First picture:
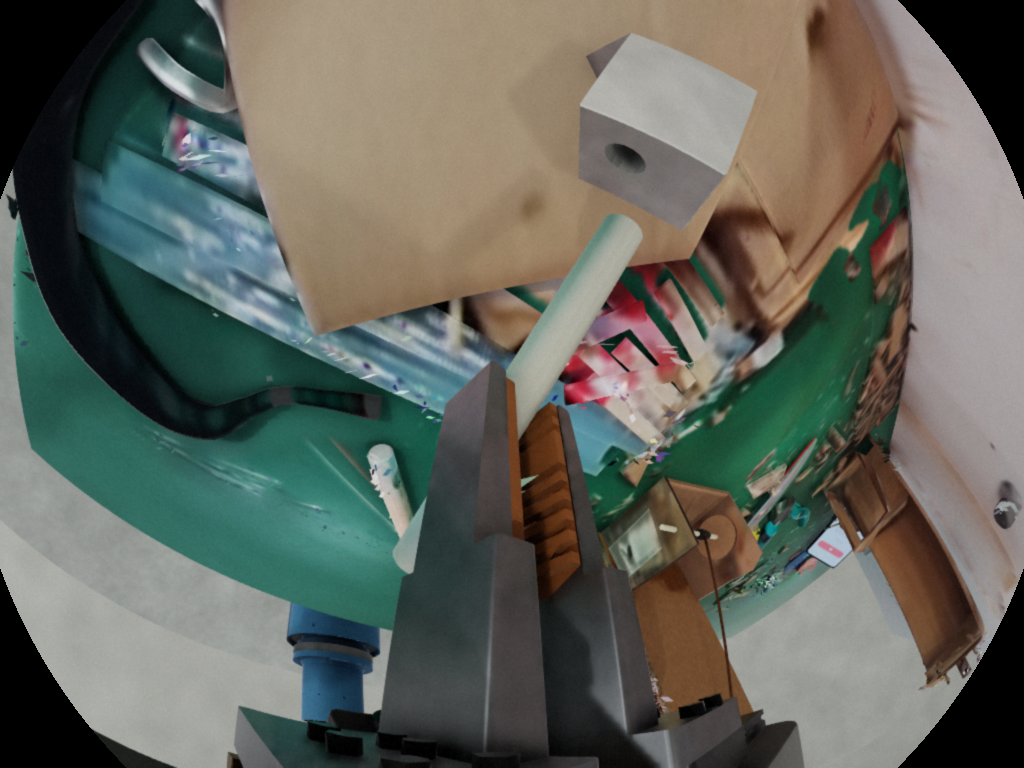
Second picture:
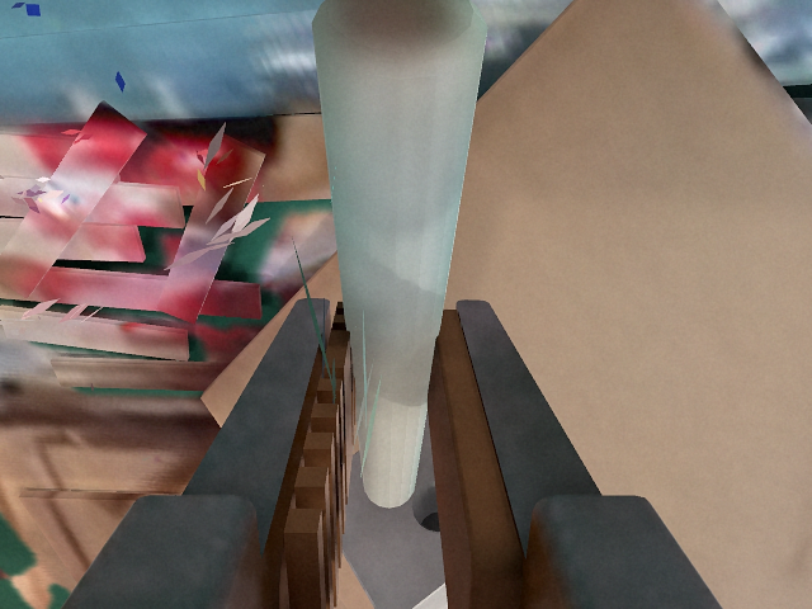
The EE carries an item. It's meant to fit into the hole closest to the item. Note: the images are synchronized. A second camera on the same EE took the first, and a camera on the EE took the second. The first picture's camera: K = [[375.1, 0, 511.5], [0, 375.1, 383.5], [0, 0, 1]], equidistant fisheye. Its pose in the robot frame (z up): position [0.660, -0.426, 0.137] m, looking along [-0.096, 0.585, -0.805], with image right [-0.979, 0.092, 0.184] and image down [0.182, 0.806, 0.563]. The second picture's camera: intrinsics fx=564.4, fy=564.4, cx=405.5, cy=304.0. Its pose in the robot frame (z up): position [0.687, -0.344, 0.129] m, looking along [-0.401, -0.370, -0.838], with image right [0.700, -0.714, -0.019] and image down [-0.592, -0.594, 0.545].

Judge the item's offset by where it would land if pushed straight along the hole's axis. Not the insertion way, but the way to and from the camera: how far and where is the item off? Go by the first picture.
4 mm too far from the camera
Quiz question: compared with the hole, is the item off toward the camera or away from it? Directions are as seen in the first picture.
Away from it
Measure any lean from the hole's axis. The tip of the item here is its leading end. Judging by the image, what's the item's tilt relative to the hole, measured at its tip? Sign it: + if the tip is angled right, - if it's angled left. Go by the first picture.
4°
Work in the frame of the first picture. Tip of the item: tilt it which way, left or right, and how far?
4° to the left
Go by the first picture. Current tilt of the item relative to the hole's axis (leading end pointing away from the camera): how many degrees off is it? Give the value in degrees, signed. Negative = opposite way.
+7
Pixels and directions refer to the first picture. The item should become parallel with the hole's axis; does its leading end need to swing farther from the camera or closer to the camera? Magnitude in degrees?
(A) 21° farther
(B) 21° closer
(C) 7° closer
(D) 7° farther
C
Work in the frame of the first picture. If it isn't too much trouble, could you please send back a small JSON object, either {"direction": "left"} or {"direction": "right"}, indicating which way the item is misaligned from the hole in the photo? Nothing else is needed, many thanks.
{"direction": "right"}
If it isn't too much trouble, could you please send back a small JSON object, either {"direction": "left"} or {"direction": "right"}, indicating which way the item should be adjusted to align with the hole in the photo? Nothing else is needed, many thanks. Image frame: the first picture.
{"direction": "left"}
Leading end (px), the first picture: (625, 225)
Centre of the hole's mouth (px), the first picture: (624, 158)
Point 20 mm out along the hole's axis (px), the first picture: (590, 220)
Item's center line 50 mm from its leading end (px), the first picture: (516, 399)
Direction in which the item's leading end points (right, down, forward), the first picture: [0.54, -0.84, 0.03]
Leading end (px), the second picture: (389, 482)
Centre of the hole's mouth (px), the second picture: (437, 505)
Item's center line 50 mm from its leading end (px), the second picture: (392, 371)
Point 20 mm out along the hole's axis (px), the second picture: (433, 471)
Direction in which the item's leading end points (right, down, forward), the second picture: [-0.03, 0.55, 0.84]
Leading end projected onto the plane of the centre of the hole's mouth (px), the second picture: (396, 506)
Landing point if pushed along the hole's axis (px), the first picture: (648, 181)
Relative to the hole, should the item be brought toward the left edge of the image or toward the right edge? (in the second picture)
It should be brought toward the right edge.
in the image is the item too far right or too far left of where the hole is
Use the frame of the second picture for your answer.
too far left
